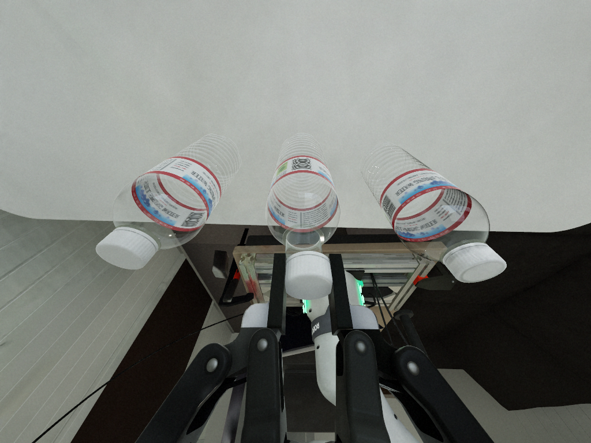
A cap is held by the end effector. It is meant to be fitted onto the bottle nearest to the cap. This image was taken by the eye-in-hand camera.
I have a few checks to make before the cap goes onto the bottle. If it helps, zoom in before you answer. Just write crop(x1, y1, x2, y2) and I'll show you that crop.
crop(260, 210, 360, 310)
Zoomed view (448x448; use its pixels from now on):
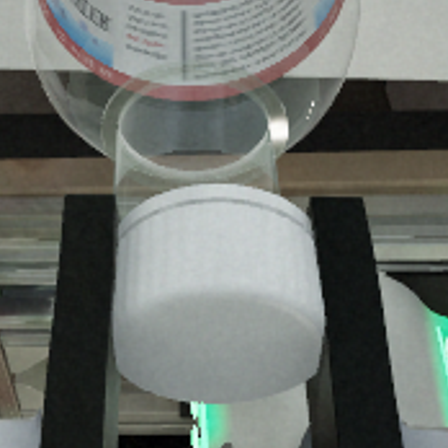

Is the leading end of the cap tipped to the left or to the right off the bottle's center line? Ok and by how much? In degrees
0 degrees
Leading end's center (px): (214, 252)
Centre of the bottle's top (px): (194, 137)
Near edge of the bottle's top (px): (191, 66)
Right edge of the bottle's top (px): (288, 134)
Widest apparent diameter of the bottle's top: 188 px
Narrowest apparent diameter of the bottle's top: 130 px
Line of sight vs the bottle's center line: 47 degrees
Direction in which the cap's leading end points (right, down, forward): [0.02, -0.63, 0.78]
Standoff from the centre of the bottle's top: 22 mm
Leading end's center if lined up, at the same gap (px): (196, 253)
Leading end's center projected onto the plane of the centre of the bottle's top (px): (209, 136)
